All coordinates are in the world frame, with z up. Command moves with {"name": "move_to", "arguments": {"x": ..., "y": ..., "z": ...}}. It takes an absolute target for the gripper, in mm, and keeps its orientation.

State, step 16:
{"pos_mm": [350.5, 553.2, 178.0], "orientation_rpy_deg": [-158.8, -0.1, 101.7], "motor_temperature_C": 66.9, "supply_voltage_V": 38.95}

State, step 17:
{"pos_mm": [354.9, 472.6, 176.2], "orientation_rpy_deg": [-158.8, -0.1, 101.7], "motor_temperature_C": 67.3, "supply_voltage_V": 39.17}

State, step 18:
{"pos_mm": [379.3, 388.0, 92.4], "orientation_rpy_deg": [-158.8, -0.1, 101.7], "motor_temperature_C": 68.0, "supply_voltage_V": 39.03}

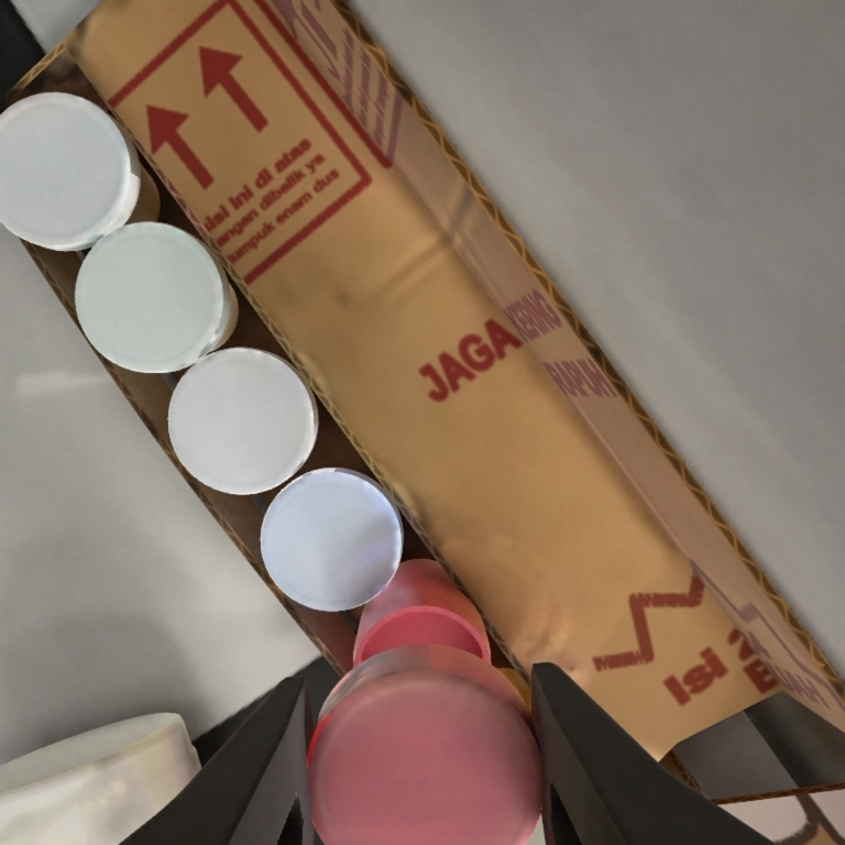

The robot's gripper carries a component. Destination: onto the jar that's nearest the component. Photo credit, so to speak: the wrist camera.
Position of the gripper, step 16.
[350.5, 553.2, 178.0]

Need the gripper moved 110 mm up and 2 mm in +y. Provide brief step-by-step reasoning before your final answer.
Now at [379.3, 388.0, 92.4]
Move by [0.0, 2.0, 110.0]
x: 379.3 + 0.0 = 379.3
y: 388.0 + 2.0 = 390.0
z: 92.4 + 110.0 = 202.4
Answer: {"name": "move_to", "arguments": {"x": 379.3, "y": 390.0, "z": 202.4}}
